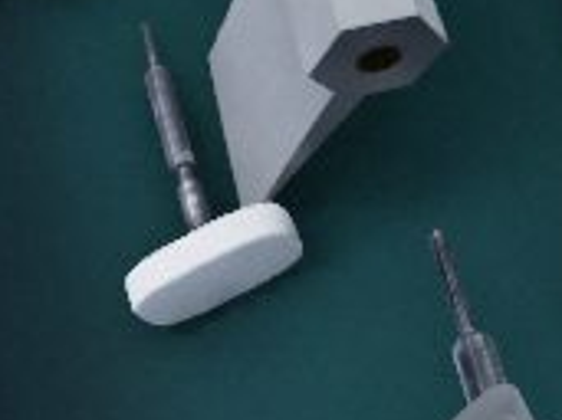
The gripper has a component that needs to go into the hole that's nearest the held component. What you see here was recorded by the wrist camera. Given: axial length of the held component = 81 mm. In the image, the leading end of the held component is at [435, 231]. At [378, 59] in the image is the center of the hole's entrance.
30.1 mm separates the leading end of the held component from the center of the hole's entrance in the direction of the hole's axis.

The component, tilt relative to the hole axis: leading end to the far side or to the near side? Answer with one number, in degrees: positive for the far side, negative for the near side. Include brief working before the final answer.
If it were straight, the component would be seen about 71° from end-on
It's seen about 59° from end-on
Its back end leans 71 - 59 = 12° to the near side, so its leading end points to the far side
Final answer: 12

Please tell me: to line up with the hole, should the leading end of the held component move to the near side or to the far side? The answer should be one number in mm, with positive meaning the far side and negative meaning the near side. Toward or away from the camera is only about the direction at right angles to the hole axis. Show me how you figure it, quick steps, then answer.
Leading end at [435, 231], hole at [378, 59]
Gap along the axis ≈ 30.1 mm
Pushed straight in, it lands at [382, 70]
Its miss has a component of 11.3 px to the far side
Scale that way ≈ 3.23 px/mm
Offset = 11.3 / 3.23 = 3.5 mm
Final answer: -3.5
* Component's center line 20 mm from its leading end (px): [473, 349]
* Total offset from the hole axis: 3.5 mm
